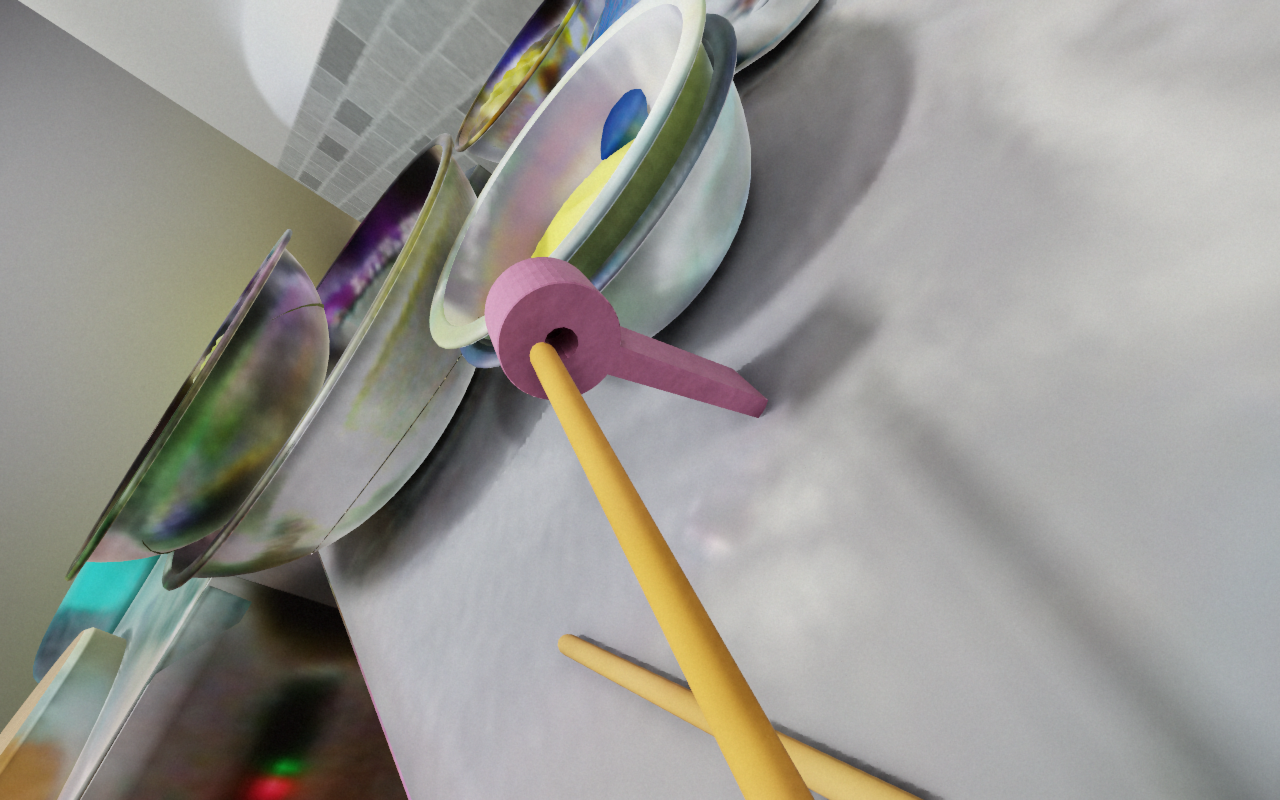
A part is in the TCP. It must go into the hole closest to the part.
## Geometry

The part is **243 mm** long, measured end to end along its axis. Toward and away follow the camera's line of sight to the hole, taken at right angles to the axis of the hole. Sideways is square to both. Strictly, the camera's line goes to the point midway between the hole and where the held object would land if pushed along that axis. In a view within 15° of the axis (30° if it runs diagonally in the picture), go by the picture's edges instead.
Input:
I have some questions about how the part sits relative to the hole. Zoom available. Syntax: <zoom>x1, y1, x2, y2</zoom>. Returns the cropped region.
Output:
<zoom>460, 280, 620, 440</zoom>
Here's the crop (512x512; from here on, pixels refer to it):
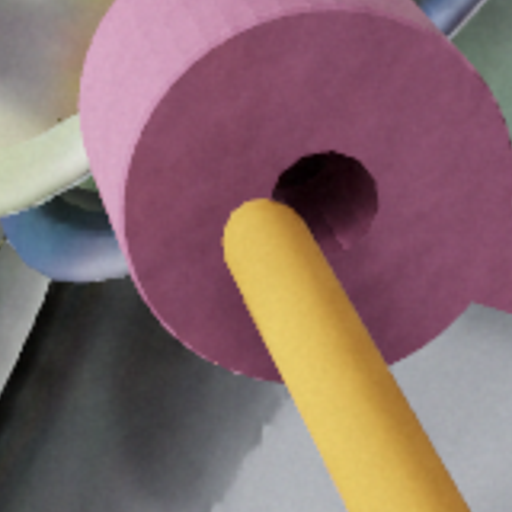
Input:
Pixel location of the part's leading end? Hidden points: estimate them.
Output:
[258, 228]
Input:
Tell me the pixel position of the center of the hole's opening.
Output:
[324, 204]
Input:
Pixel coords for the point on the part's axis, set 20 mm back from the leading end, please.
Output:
[335, 373]
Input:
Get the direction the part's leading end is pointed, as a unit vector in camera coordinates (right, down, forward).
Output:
[-0.38, -0.55, 0.74]
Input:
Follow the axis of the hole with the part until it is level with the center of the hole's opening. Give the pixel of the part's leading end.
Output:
[237, 190]
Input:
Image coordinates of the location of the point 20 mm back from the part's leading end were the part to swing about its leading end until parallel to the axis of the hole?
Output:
[316, 336]
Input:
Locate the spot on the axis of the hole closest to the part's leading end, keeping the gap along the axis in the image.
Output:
[348, 242]
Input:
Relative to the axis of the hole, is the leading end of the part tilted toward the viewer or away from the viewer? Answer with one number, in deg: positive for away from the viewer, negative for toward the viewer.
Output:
-10
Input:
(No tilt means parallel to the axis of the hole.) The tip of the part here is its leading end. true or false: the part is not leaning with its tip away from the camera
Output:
true
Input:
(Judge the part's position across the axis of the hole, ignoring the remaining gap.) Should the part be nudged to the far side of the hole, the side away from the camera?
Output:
Yes
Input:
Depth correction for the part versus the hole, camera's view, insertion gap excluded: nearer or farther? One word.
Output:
farther
